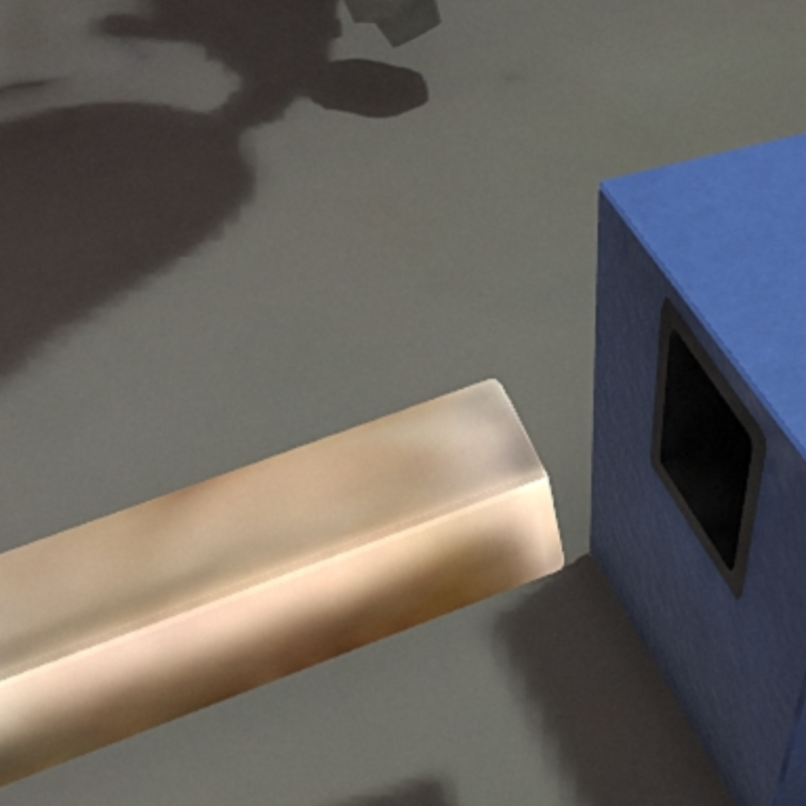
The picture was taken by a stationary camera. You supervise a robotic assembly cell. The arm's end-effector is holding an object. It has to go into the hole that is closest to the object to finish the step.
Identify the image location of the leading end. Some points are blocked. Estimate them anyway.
x=533, y=472
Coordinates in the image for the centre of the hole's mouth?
x=702, y=451
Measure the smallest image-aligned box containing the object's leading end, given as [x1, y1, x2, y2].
[497, 372, 567, 568]
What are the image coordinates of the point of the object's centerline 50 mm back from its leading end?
x=145, y=620
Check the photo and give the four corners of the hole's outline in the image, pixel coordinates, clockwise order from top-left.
x=670, y=323, x=754, y=437, x=732, y=575, x=659, y=462
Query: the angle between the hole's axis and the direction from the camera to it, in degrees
68°
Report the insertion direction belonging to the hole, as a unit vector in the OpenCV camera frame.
[0.92, -0.30, 0.27]
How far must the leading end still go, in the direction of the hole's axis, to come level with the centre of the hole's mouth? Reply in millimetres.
25 mm
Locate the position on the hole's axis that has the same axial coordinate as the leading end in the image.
x=532, y=502
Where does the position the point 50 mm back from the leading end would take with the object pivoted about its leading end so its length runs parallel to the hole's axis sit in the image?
x=128, y=592
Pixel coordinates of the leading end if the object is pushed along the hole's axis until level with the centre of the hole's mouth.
x=708, y=421
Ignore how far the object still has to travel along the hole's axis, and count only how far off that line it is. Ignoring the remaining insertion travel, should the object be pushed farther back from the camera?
Yes.
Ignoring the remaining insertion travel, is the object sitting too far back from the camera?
No.
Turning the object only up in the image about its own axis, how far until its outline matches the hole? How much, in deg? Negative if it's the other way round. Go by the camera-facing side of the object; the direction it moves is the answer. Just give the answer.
3
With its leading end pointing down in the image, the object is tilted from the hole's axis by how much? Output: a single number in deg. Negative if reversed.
-4
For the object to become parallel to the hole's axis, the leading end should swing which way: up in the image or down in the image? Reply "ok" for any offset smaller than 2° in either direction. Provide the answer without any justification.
down
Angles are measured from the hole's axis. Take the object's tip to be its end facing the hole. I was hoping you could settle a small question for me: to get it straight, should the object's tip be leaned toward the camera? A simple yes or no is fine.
No
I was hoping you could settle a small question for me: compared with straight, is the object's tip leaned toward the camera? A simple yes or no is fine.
Yes
